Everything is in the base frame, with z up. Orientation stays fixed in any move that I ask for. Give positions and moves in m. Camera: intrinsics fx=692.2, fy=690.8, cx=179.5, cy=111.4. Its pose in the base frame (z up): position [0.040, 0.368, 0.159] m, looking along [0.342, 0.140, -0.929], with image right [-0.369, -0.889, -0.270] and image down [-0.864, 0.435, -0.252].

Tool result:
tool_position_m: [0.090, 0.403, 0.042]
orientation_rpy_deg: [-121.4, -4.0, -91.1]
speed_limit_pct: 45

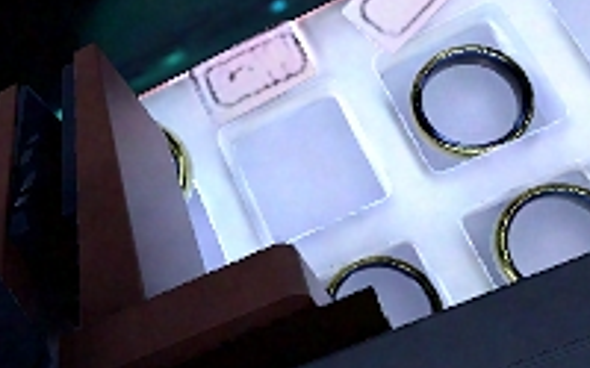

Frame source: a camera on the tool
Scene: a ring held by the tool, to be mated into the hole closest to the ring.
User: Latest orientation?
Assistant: [-121.4, -4.0, -91.1]
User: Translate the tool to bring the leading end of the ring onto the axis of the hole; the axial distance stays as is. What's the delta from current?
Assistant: [-0.011, 0.005, 0.000]
